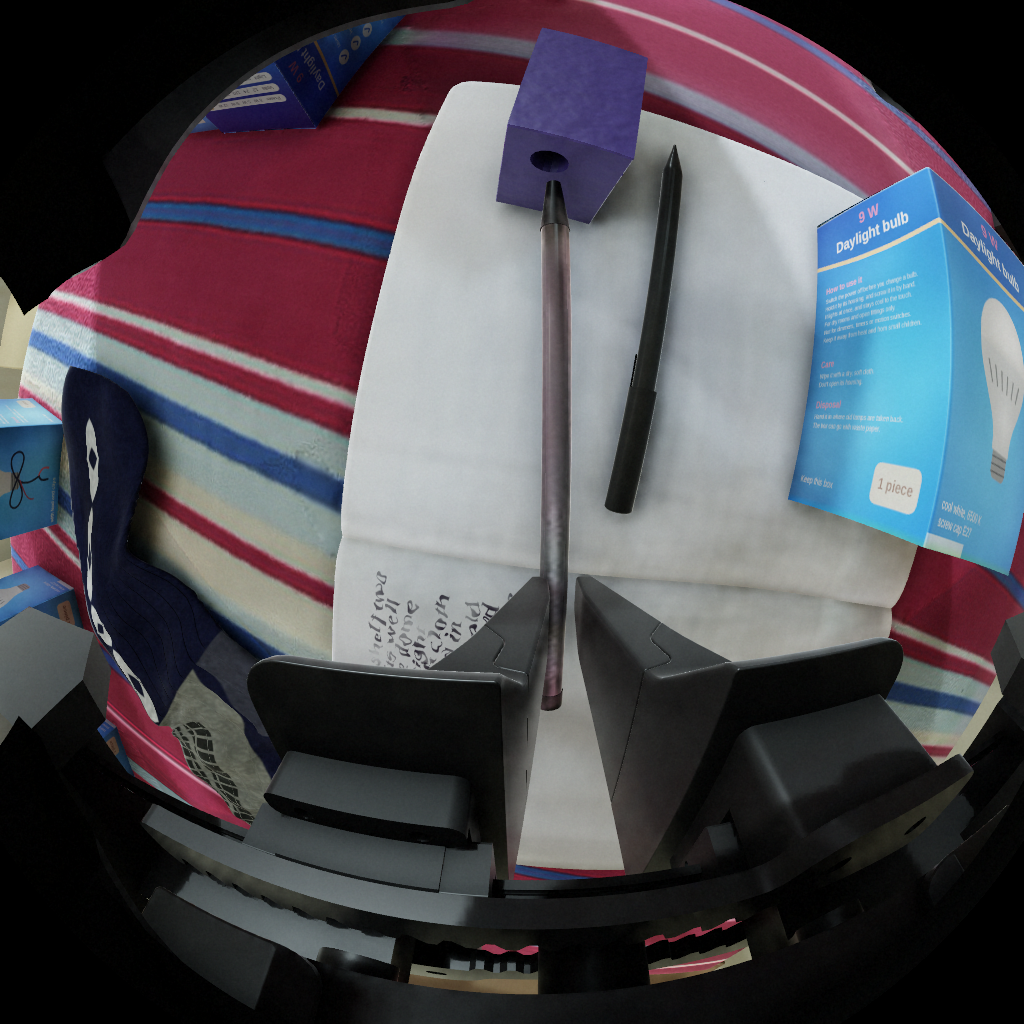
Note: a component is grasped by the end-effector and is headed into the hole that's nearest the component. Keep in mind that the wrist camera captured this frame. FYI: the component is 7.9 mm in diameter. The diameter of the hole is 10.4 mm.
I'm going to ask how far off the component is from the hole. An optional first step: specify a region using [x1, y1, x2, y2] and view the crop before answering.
[460, 140, 620, 300]
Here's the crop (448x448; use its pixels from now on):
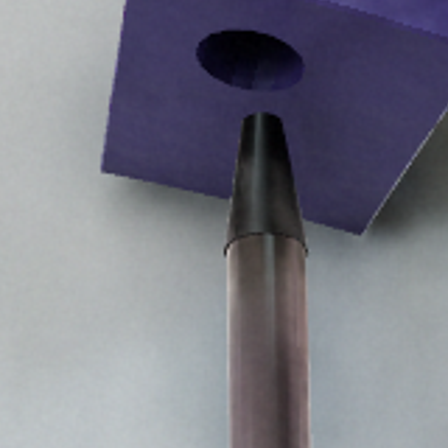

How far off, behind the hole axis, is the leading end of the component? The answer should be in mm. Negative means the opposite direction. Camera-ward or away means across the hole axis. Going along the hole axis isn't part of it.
5.2

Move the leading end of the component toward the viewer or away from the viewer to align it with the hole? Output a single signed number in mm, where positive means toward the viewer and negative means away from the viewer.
5.2

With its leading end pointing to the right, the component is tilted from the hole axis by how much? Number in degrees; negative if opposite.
-11

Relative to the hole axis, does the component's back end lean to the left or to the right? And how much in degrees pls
11° right

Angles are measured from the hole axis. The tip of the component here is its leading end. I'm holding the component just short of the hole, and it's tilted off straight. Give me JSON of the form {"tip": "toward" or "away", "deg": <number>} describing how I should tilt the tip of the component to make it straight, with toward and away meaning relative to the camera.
{"tip": "toward", "deg": 3}

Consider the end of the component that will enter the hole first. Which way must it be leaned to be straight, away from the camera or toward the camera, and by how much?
Toward the camera, 3°
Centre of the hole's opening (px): (250, 61)
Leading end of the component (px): (261, 115)
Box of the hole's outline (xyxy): [195, 29, 305, 91]
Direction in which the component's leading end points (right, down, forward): [0.01, -0.99, -0.16]
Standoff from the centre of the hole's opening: 3.0 mm
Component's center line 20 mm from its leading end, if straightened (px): (224, 276)
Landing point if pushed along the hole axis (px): (267, 94)
